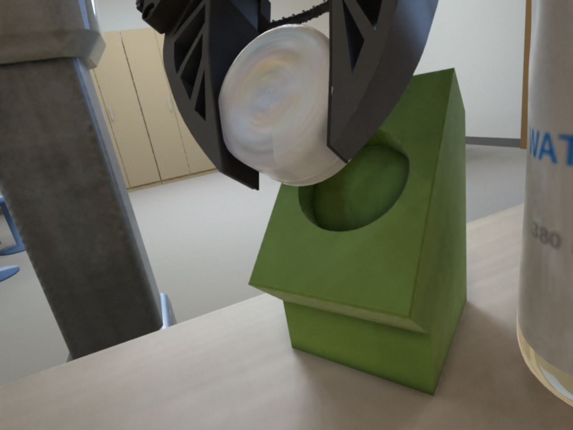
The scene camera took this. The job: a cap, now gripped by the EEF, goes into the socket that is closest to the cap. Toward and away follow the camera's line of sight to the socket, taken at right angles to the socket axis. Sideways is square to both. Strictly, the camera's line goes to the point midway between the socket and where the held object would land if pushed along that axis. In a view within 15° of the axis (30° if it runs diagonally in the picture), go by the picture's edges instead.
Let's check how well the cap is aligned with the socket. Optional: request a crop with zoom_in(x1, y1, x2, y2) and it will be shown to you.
zoom_in(170, 0, 500, 330)
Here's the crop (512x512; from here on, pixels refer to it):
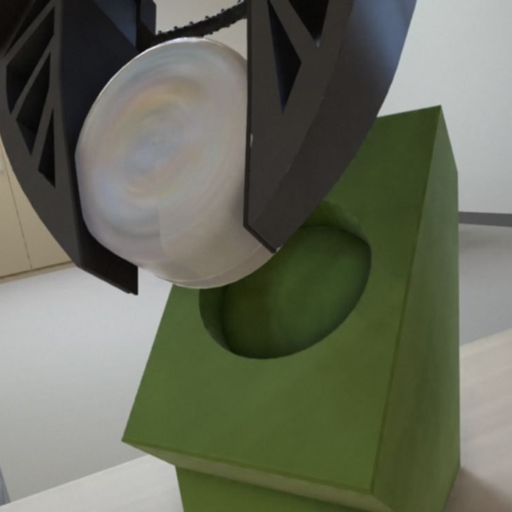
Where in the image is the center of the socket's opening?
[277, 274]
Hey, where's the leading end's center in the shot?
[213, 188]
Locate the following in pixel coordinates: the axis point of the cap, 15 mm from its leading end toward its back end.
[172, 157]
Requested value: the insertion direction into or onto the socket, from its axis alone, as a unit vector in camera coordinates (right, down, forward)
[0.53, 0.42, 0.74]
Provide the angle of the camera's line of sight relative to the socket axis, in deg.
40
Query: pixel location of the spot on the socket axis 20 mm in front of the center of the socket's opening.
[241, 228]
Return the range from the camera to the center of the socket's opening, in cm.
13.7 cm
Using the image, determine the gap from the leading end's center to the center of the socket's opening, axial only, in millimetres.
33.3
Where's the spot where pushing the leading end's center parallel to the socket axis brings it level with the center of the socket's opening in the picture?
[279, 272]
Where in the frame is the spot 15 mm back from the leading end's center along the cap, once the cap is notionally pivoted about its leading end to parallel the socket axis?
[172, 136]
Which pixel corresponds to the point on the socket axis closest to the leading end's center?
[211, 191]
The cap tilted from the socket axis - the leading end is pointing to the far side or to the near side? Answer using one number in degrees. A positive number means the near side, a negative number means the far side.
-15
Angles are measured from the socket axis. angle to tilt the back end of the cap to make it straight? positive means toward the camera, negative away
-15°
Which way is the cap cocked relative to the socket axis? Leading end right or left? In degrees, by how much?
9 deg right
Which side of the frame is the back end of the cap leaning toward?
Left
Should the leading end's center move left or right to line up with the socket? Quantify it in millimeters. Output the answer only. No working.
0.7 mm left
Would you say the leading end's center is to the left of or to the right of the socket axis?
Right
